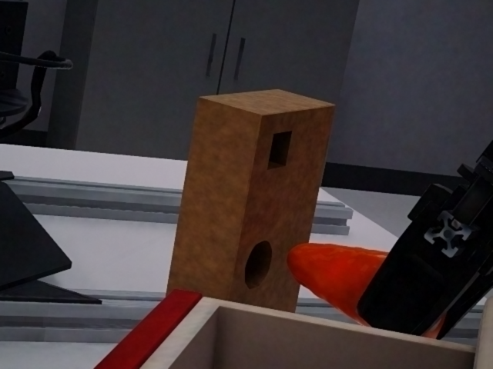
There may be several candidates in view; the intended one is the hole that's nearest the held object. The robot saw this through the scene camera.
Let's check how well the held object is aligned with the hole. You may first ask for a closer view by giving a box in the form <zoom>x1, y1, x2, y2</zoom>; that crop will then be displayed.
<zoom>220, 130, 430, 340</zoom>
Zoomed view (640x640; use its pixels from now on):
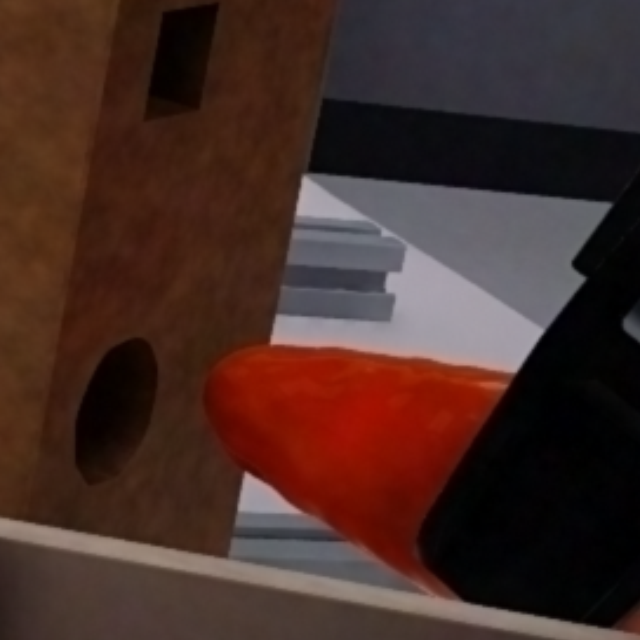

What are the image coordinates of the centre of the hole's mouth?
(117, 409)

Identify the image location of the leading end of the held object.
(210, 383)

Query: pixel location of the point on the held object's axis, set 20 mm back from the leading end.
(356, 438)

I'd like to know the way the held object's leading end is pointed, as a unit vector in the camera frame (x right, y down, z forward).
[-0.84, -0.29, 0.46]

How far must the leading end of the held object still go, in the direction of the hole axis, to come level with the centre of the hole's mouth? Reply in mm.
8.1 mm

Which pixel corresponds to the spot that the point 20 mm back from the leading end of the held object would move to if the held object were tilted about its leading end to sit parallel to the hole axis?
(356, 435)

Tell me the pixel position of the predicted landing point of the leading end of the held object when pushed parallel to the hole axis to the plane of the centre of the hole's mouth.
(153, 363)

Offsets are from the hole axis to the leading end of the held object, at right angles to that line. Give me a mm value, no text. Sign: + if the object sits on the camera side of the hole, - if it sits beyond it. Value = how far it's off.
-5.0

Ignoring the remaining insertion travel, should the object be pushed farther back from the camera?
No.

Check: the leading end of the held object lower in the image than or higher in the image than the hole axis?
higher

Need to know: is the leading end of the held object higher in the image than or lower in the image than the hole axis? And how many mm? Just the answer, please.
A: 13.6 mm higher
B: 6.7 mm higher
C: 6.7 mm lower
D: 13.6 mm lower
B
